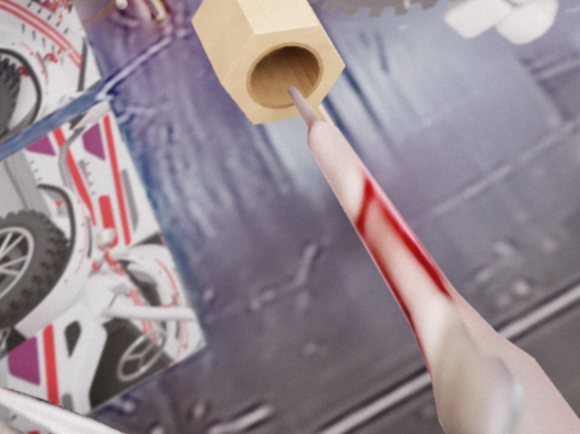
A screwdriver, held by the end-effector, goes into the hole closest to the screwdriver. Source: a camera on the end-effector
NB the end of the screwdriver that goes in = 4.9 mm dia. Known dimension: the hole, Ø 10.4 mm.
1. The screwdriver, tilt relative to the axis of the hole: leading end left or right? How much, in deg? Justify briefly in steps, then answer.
Leading end at (291, 89)
50 mm back along its center line: (455, 341)
If it were straight, that would be at (426, 343)
The difference has a component of 26.3 px right
At about 8.38 px/mm, that's 26.3 / 8.38 = 3.1 mm
Its back end leans asin(3.1 / 50) = 4° that way, so its leading end points left
Answer: left, 4 degrees
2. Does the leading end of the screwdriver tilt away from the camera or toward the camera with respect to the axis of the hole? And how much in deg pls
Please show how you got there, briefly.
If it were straight, the screwdriver would be seen about 42° from end-on
It's seen about 45° from end-on
Its back end leans 45 - 42 = 3° away from the camera, so its leading end points toward the camera
Answer: toward, 3 degrees
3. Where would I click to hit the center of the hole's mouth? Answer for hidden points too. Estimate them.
(285, 76)
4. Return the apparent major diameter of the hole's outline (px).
72 px
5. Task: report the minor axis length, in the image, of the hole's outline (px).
55 px
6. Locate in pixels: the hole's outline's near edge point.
(271, 51)
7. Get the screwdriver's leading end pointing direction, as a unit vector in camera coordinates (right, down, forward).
[-0.45, -0.71, 0.55]
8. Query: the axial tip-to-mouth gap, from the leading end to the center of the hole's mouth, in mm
3.0 mm
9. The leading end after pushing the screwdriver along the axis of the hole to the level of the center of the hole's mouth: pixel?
(284, 76)
